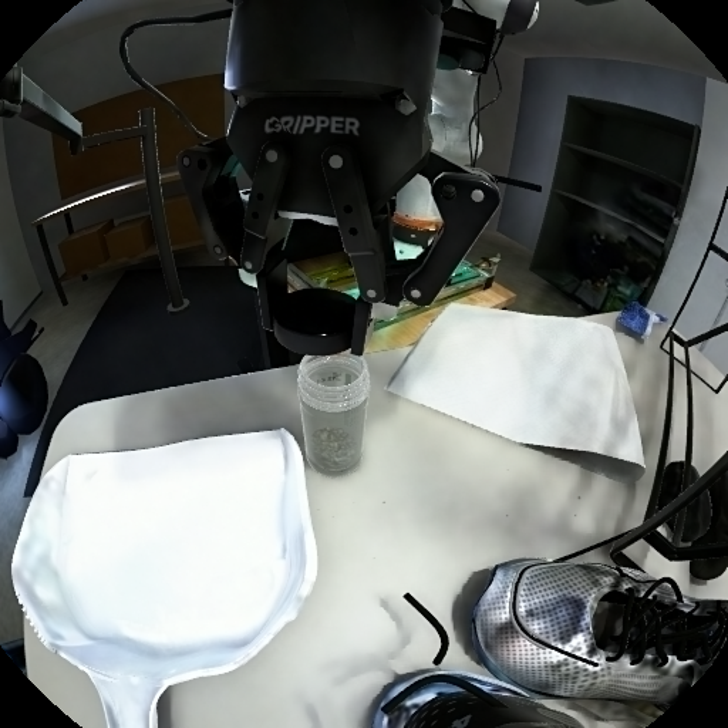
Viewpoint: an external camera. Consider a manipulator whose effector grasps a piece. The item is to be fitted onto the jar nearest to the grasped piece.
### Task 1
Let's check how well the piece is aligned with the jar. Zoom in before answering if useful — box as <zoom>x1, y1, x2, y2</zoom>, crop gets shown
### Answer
<zoom>240, 280, 410, 450</zoom>
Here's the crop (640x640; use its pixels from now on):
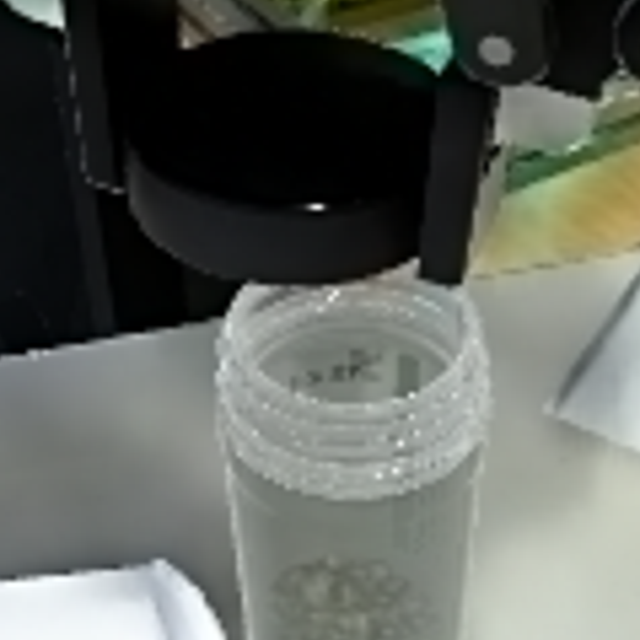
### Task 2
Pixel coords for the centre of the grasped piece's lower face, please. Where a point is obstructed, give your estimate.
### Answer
[294, 180]
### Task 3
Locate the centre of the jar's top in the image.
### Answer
[353, 322]
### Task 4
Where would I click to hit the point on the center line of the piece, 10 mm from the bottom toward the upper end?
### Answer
[296, 124]
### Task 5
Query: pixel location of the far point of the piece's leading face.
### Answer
[297, 94]
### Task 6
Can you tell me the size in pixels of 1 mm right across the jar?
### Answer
6.1
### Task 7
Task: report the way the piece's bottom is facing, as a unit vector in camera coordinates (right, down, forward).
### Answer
[-0.11, 0.75, 0.66]
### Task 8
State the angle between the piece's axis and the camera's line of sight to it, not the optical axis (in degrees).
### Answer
54.7°
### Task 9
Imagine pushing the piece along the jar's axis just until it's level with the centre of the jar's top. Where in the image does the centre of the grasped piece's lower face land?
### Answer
[299, 322]
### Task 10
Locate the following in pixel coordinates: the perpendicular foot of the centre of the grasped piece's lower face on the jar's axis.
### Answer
[354, 180]
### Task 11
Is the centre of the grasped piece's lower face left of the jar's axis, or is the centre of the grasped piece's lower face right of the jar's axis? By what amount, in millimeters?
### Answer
Left, 9 mm
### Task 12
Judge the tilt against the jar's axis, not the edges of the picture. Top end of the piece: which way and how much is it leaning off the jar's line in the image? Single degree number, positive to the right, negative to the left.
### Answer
2.5°
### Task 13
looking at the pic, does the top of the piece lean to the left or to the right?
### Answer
right
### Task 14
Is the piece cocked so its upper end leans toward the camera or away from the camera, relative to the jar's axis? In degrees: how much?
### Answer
Toward, 0.9°
